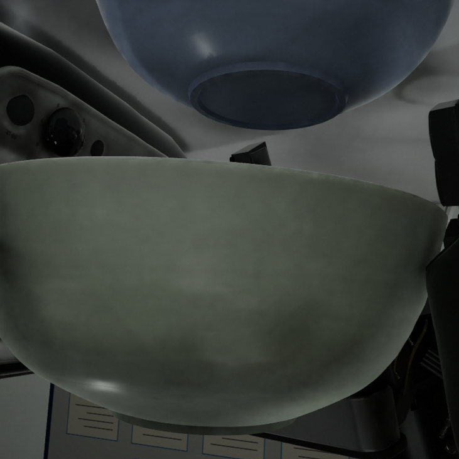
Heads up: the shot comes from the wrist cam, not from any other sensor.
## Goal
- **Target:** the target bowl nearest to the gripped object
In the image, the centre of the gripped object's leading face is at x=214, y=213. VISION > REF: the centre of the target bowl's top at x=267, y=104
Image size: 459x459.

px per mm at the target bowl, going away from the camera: 1.1
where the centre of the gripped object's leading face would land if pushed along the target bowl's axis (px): x=221, y=80
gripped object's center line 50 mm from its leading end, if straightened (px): x=205, y=383
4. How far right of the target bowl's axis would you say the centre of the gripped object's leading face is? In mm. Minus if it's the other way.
-15.4
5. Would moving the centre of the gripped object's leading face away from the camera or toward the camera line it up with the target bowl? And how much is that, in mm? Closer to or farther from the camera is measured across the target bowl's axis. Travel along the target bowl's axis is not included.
away, 17.5 mm
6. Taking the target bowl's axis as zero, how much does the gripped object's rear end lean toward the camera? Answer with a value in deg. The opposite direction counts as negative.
-1
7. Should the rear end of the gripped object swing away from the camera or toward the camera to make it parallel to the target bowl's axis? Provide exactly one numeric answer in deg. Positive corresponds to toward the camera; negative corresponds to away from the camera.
+1
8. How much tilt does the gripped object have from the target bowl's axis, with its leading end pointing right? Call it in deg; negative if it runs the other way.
+1
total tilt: 1°
